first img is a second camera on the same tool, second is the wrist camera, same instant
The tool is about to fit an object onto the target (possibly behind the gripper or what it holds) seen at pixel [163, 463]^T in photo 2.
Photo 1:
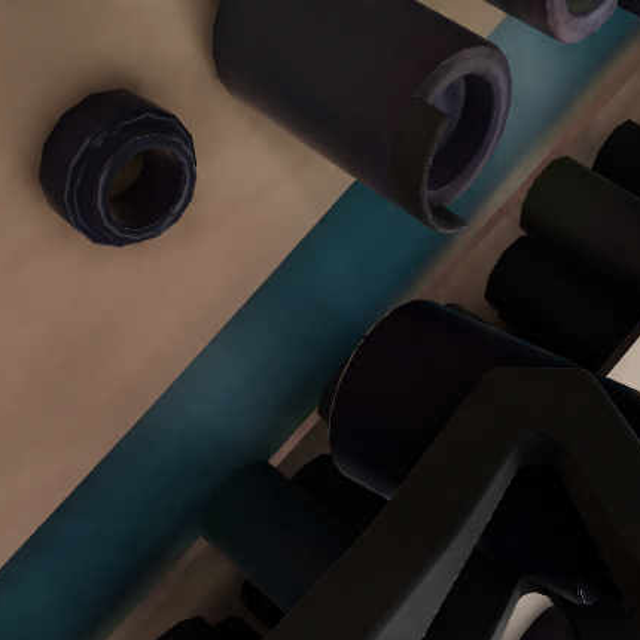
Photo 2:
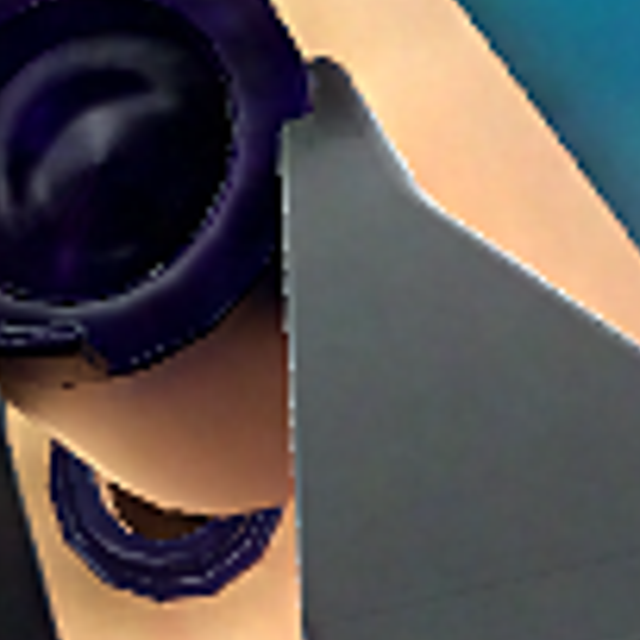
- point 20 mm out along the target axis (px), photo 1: [229, 250]
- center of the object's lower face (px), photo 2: [225, 316]
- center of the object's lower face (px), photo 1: [390, 389]
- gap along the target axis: 51.5 mm
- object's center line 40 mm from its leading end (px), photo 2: [91, 153]
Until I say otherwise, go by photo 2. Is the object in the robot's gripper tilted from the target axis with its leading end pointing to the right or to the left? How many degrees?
right, 9°
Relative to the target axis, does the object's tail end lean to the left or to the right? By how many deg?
left, 9°
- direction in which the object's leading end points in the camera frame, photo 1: [-0.83, -0.41, 0.38]
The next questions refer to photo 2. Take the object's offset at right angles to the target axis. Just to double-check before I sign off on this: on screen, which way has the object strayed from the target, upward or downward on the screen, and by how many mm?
Upward, 5.4 mm
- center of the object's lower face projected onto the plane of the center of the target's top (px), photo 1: [178, 229]
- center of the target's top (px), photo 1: [148, 190]
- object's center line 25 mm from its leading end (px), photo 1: [525, 455]
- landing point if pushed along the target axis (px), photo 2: [259, 406]
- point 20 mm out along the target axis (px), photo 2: [143, 438]
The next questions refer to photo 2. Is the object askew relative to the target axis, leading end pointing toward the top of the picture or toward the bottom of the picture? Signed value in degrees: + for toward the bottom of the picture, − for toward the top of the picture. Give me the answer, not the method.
5
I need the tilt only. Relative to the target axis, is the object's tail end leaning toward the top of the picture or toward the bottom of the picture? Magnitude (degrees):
up, 5°
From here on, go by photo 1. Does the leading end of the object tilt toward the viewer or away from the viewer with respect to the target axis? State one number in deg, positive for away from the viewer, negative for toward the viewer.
3
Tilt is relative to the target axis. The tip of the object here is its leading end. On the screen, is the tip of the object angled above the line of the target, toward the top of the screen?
No
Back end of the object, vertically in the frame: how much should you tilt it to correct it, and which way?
9°, down
